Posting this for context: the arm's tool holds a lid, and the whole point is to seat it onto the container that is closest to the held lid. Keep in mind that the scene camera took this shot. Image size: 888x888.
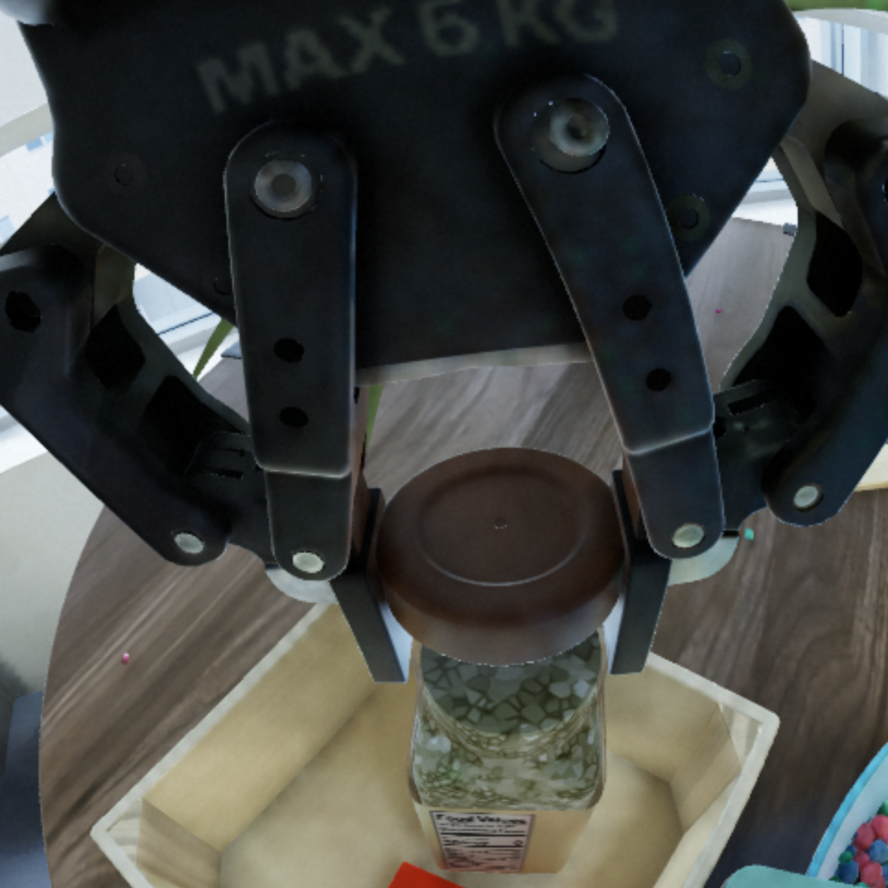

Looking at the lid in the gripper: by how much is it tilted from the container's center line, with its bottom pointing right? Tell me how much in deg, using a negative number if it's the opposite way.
0
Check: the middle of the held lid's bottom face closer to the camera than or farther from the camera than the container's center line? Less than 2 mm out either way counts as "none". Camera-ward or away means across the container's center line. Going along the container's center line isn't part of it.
Farther
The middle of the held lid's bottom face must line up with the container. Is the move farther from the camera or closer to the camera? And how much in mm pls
Closer, 12 mm
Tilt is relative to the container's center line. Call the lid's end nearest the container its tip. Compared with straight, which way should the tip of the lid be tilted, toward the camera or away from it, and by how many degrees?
Away from the camera, 4°
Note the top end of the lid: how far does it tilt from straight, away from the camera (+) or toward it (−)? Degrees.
4°
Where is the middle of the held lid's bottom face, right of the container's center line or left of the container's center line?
Left
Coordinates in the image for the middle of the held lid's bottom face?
(502, 566)
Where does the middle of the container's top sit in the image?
(511, 647)
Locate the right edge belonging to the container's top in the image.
(610, 643)
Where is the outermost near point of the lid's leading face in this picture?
(504, 668)
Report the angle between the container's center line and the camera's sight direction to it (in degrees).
32 degrees
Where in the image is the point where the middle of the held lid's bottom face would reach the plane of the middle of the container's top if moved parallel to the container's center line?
(503, 594)
